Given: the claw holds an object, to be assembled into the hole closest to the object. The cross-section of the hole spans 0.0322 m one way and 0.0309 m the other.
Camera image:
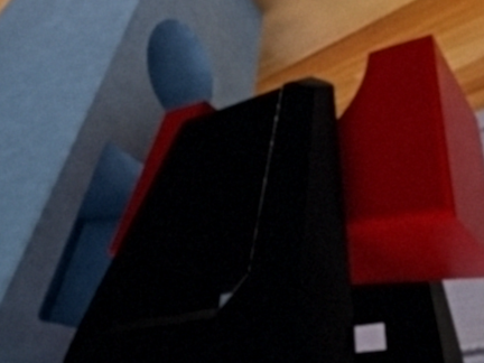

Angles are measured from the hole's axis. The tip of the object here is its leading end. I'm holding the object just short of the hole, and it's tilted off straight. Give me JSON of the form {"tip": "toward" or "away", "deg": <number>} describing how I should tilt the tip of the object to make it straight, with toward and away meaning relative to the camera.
{"tip": "toward", "deg": 13}
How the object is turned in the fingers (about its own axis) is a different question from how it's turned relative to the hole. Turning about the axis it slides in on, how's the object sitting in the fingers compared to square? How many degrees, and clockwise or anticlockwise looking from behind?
2 degrees clockwise
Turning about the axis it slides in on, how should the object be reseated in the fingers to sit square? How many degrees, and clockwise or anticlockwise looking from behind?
2 degrees anticlockwise
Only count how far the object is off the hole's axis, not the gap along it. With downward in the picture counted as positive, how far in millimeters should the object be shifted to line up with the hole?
+6.4 mm
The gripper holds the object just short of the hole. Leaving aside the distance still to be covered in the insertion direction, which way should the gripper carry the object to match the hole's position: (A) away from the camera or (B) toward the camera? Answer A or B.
B
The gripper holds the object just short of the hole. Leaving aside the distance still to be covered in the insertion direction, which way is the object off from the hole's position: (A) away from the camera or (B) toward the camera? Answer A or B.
A
